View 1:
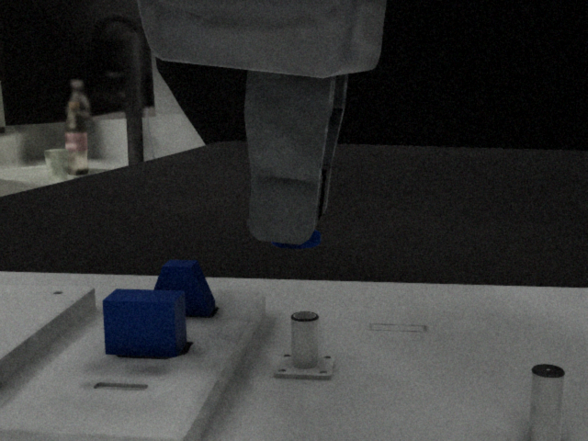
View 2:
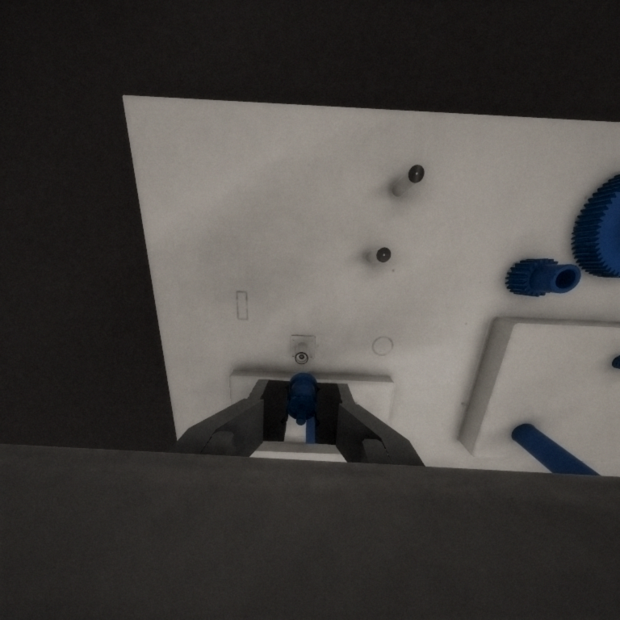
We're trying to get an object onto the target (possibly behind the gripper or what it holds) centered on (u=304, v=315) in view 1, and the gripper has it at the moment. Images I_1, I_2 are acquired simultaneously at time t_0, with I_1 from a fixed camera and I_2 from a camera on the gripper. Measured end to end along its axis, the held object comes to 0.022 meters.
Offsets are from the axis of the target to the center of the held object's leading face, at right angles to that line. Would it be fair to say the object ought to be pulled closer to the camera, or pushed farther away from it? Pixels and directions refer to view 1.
pushed
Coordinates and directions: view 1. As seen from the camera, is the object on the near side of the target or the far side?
near
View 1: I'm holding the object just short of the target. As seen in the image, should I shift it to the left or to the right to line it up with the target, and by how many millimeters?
To the right, 2.5 mm
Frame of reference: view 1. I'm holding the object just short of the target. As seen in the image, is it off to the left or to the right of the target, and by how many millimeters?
To the left, 2.5 mm
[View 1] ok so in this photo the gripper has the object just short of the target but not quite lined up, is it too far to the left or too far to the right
too far to the left
